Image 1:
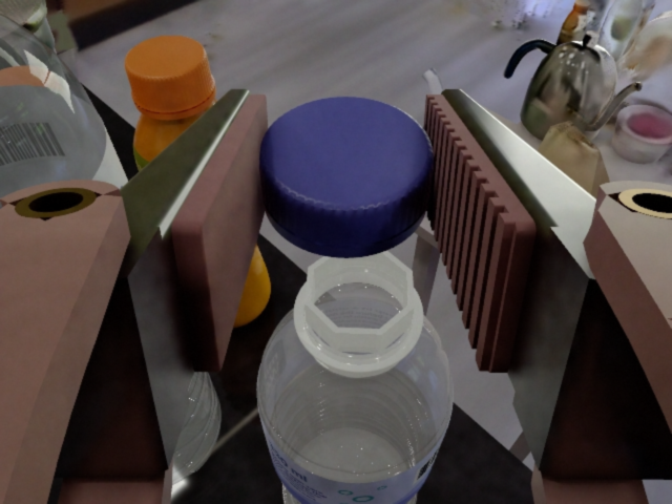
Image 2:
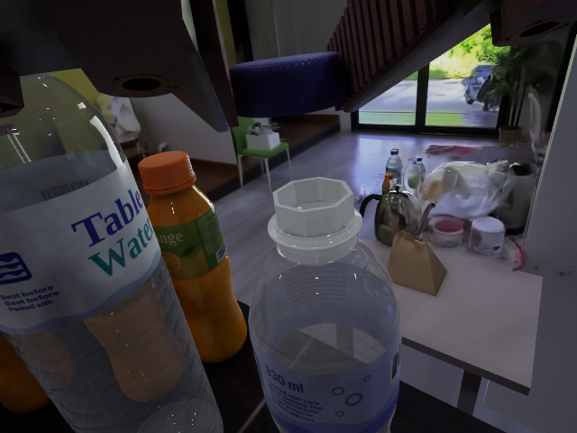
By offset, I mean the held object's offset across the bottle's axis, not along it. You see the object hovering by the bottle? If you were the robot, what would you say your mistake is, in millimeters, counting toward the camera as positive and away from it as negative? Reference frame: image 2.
-2.2 mm
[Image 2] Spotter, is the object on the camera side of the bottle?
No
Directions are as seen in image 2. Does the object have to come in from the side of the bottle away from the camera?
Yes
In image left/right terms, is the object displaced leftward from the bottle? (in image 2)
Yes
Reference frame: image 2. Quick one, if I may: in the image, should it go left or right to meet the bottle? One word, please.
right
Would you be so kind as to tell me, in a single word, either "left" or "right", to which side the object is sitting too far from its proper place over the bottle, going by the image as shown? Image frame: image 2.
left
